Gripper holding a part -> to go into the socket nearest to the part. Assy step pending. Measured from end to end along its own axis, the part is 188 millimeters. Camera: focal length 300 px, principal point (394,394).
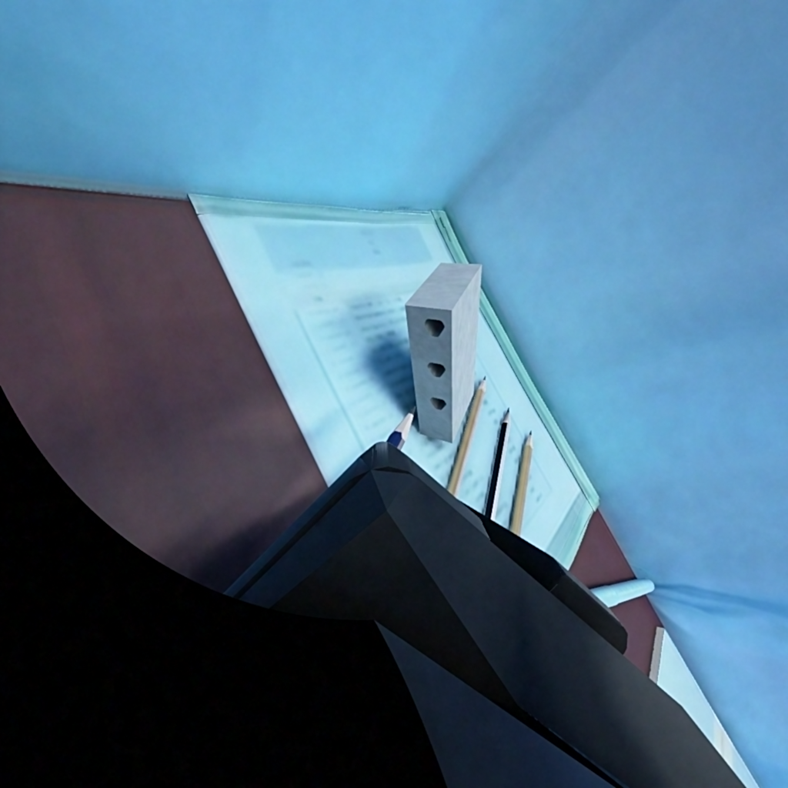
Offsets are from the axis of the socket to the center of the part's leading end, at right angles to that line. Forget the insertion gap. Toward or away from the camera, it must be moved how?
Away from the camera
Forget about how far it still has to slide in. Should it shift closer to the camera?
No
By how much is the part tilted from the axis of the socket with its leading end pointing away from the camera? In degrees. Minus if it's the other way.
+4
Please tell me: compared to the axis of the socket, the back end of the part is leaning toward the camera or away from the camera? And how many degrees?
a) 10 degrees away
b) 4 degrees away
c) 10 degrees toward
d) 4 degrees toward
d
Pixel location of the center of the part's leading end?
(415,406)
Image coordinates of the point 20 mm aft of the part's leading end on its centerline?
(397,439)
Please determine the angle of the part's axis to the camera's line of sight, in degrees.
49 degrees
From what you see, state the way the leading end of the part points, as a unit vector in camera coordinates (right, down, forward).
[0.40, -0.64, 0.66]
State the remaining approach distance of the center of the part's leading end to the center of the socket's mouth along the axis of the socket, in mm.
28.7 mm
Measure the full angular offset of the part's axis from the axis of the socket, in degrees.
4 degrees
